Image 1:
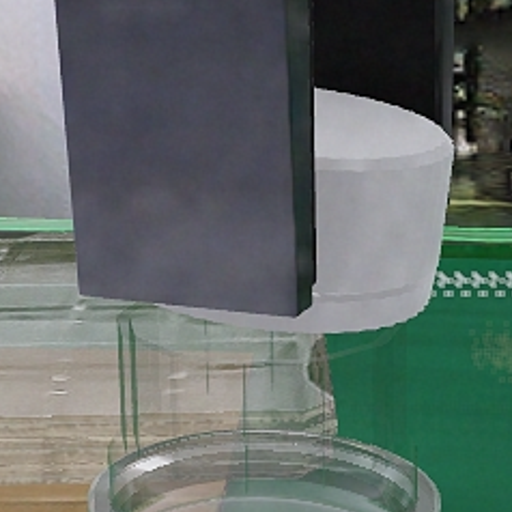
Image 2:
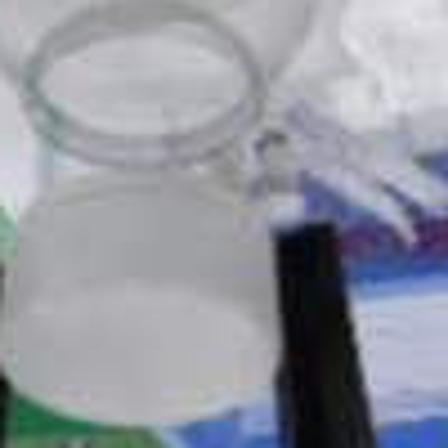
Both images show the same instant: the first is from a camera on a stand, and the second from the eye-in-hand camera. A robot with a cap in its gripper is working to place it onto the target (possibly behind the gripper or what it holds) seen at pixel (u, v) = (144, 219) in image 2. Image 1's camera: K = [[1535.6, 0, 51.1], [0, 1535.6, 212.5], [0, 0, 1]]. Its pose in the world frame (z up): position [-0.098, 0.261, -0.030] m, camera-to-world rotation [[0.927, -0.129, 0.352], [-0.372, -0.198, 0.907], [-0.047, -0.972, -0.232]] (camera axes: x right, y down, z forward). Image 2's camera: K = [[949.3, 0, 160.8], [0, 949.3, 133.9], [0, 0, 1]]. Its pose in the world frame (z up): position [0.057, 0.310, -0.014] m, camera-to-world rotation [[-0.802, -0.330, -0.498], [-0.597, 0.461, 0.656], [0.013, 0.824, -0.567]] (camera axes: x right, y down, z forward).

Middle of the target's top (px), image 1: (258,318)
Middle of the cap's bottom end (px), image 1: (260,271)
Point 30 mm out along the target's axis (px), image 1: (254,59)
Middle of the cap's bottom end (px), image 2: (140,251)
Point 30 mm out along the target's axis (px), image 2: (144,419)
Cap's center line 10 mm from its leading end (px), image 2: (139,310)
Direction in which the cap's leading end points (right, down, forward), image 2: [0.00, -0.74, 0.68]
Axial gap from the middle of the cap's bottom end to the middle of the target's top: 5.4 mm
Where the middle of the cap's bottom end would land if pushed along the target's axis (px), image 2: (140,219)
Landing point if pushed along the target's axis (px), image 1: (261,316)
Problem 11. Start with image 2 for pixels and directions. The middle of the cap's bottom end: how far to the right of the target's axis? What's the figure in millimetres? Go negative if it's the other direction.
-0.5
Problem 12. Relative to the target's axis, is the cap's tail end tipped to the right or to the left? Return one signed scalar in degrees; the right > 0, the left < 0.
-1
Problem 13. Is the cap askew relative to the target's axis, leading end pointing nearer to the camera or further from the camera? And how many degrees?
8° further
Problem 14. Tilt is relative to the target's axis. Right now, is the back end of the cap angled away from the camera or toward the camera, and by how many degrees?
Toward the camera, 8 degrees
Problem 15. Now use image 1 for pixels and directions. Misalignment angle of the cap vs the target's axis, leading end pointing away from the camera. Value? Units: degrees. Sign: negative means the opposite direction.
+3
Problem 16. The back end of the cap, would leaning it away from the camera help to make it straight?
Yes
